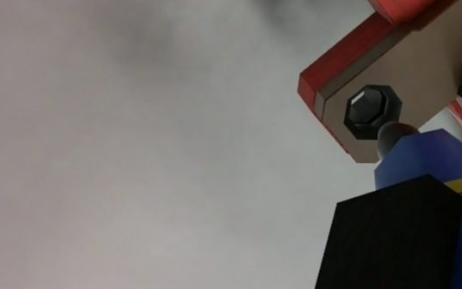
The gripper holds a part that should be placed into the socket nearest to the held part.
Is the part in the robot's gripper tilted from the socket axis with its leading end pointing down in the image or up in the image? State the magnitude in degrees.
2° up
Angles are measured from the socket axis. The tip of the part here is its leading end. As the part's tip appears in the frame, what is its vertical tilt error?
Tip tilted up
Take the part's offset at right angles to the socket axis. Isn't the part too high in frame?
Yes
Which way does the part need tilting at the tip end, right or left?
Left
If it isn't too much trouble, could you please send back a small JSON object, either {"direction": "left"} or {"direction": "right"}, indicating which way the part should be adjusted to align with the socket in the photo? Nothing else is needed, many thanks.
{"direction": "right"}
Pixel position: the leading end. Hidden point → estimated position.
(390, 132)
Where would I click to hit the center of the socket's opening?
(373, 112)
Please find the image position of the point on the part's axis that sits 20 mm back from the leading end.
(433, 189)
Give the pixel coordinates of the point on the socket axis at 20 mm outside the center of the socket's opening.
(409, 155)
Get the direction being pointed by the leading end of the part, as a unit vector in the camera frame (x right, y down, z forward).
[-0.32, -0.43, 0.85]
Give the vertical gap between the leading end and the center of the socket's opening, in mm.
23.6
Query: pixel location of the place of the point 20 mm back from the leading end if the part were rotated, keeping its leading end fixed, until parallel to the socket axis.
(436, 186)
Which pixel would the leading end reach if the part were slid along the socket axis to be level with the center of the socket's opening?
(348, 84)
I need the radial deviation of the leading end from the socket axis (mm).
8.6
